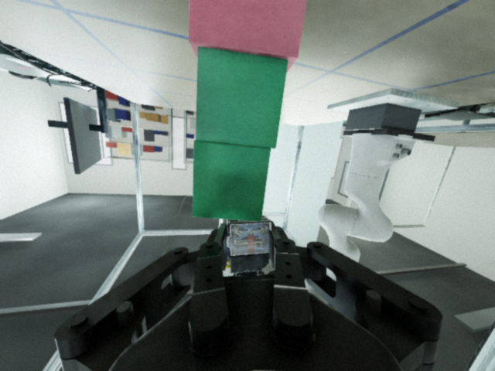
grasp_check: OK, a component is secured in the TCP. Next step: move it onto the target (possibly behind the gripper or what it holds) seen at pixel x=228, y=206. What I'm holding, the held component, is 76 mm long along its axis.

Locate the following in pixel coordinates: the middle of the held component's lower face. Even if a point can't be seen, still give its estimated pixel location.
(248, 218)

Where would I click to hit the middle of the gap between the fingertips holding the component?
(247, 235)

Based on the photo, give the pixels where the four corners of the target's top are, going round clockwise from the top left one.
(204, 194), (254, 198), (261, 221), (191, 217)

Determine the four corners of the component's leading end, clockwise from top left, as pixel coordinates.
(226, 216), (264, 214), (273, 221), (227, 223)

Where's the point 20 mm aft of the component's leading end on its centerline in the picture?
(248, 242)

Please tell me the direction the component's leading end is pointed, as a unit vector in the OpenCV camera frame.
[-0.02, -1.00, -0.01]

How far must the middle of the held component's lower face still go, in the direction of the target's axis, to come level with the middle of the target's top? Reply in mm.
9.2 mm

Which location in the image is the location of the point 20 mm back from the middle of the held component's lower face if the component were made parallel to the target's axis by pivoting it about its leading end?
(245, 240)

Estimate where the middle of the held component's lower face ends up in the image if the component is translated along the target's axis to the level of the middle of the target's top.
(249, 208)

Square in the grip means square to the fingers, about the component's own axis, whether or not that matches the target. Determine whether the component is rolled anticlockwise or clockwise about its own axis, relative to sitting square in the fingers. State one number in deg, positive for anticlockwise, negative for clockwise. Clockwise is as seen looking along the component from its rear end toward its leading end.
-7

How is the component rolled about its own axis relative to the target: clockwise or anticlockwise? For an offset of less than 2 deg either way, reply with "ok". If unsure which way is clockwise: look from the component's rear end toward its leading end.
Clockwise

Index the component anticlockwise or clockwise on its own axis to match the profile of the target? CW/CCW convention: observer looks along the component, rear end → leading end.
Anticlockwise

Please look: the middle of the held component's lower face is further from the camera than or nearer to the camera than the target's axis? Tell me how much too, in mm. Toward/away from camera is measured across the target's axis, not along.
0.6 mm nearer

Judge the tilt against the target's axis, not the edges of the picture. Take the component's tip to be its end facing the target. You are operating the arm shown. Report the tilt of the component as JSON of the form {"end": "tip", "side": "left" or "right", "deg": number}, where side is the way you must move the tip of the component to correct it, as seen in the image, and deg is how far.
{"end": "tip", "side": "right", "deg": 7}

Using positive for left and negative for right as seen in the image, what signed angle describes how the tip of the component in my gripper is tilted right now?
7°

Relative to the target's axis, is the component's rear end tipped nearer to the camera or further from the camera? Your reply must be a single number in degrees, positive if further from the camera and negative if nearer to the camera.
-14
